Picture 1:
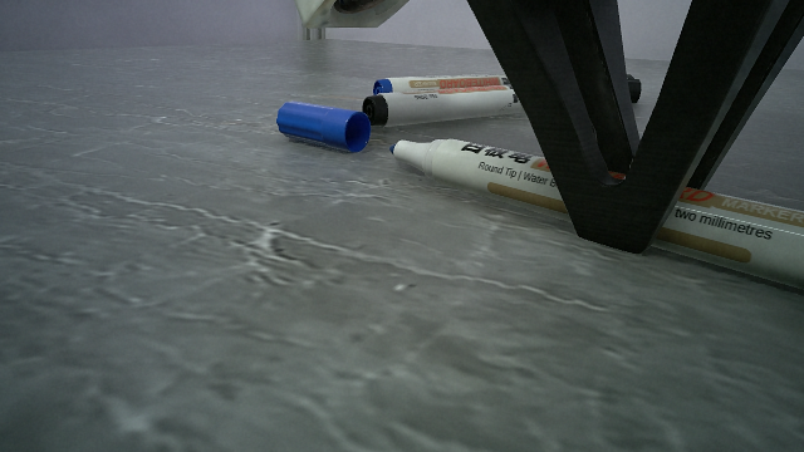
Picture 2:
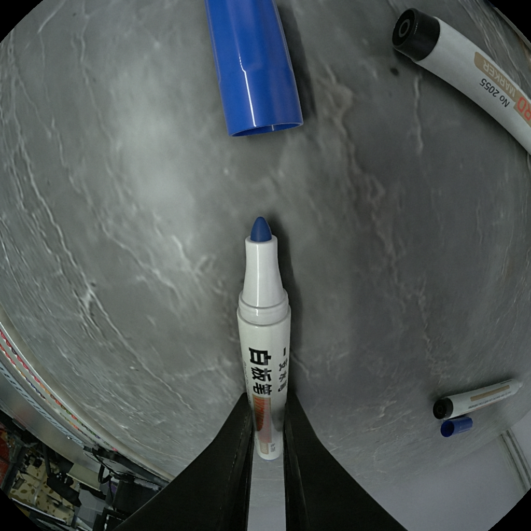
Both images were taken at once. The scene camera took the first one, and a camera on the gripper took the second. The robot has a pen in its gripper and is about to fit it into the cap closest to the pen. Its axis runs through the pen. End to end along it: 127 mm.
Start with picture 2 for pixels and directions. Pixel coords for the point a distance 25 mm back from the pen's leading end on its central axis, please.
(263, 313)
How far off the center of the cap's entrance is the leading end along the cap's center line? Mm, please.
17.3 mm
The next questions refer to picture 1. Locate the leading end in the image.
(390, 148)
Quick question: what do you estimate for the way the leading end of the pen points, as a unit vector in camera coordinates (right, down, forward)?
[-0.71, -0.27, 0.65]
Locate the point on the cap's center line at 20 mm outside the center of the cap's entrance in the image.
(405, 141)
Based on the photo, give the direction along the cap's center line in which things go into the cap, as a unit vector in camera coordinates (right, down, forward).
[-0.80, -0.24, 0.54]
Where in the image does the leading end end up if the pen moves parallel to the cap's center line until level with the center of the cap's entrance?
(349, 139)
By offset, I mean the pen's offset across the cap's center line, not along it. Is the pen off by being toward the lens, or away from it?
Toward the lens, 3.5 mm.
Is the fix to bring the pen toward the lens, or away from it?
Away from the lens, 3.5 mm.
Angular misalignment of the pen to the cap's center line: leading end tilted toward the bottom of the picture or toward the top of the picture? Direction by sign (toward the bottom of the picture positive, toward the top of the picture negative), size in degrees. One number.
-2
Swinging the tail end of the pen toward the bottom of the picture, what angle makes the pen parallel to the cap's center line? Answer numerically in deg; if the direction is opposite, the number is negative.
-2
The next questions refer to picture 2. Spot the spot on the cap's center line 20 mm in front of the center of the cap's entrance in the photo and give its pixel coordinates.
(282, 228)
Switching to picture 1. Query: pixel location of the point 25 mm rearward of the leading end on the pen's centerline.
(450, 163)
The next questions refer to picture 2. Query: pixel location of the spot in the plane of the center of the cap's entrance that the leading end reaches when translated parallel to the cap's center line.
(244, 134)
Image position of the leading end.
(260, 216)
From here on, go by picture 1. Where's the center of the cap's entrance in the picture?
(357, 132)
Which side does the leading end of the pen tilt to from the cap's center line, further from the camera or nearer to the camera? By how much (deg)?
Further, 8°
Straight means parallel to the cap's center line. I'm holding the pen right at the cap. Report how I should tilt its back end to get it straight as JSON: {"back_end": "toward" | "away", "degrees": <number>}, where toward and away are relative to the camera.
{"back_end": "away", "degrees": 8}
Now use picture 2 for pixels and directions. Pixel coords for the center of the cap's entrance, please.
(265, 129)
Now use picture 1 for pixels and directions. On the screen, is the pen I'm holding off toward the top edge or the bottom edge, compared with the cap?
bottom
